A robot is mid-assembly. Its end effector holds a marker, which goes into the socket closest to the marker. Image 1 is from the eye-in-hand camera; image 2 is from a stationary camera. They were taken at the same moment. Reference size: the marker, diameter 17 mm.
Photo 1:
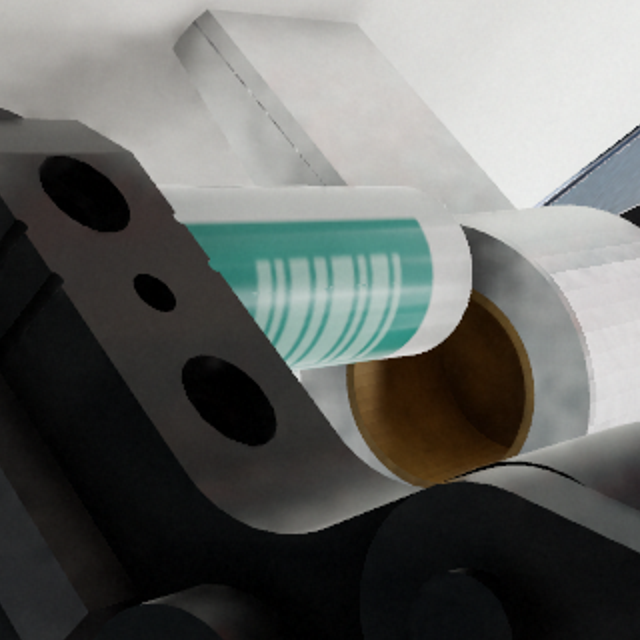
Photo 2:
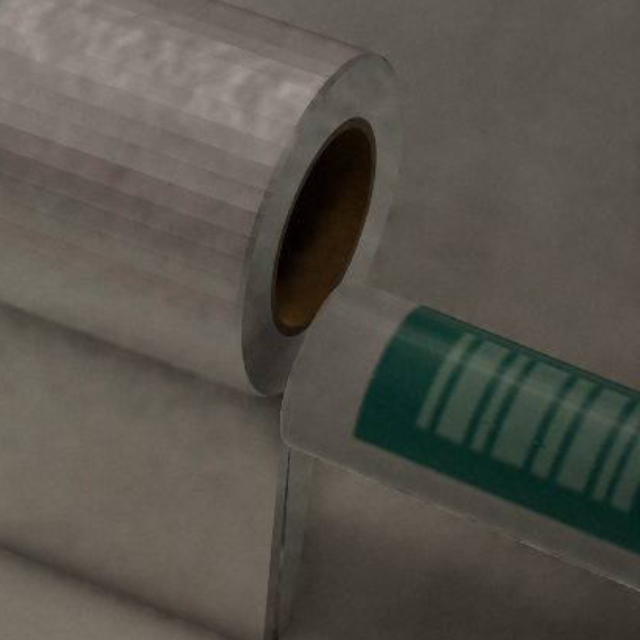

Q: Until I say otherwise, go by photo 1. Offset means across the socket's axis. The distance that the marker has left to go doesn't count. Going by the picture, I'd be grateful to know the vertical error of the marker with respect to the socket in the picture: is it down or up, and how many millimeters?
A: Up, 12.0 mm
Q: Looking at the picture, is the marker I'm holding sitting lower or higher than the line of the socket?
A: higher
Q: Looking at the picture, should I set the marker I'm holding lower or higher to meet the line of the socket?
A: lower
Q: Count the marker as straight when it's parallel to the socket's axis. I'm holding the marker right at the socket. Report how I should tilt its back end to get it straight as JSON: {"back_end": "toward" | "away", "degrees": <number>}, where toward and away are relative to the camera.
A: {"back_end": "toward", "degrees": 3}
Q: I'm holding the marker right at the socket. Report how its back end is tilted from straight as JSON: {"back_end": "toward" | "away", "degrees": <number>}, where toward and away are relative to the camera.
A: {"back_end": "away", "degrees": 3}
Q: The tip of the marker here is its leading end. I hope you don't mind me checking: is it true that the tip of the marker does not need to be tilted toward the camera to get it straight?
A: Yes
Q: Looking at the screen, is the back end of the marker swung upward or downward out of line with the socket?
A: upward
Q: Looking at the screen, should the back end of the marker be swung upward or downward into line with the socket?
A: downward
